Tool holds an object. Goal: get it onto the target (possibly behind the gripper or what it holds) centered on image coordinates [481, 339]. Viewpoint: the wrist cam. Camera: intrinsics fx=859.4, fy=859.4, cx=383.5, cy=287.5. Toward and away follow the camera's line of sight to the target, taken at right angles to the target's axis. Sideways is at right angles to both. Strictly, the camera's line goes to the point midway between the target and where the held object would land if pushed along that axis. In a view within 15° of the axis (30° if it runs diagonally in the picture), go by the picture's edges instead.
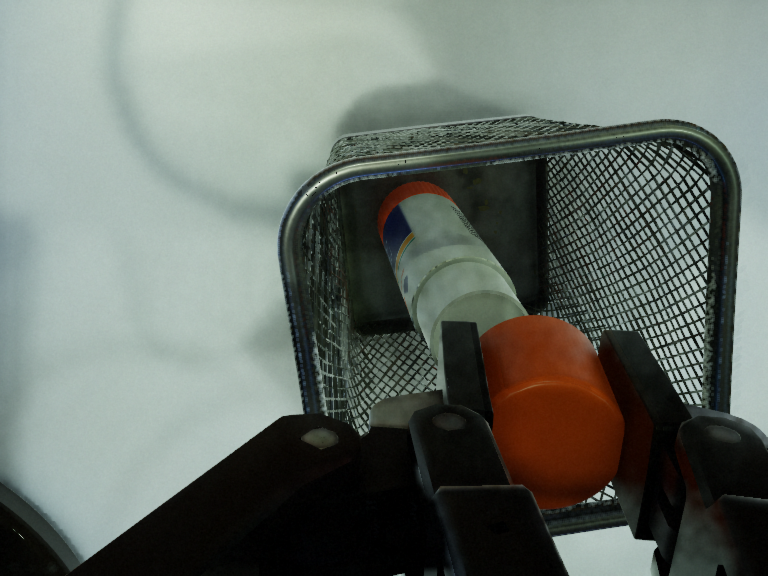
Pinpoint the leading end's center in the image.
[530, 377]
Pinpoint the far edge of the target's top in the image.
[504, 378]
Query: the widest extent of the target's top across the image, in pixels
106
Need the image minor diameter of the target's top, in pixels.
92
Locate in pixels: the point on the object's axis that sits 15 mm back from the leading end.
[541, 416]
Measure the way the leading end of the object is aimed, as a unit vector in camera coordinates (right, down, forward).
[0.03, -0.39, 0.92]
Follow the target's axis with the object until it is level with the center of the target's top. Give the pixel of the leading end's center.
[499, 325]
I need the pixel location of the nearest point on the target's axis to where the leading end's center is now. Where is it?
[510, 392]
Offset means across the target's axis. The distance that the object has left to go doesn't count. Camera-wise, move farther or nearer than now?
Farther
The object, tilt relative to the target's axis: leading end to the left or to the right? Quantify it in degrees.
8° right
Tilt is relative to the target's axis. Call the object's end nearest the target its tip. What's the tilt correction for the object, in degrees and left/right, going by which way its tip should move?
8° left
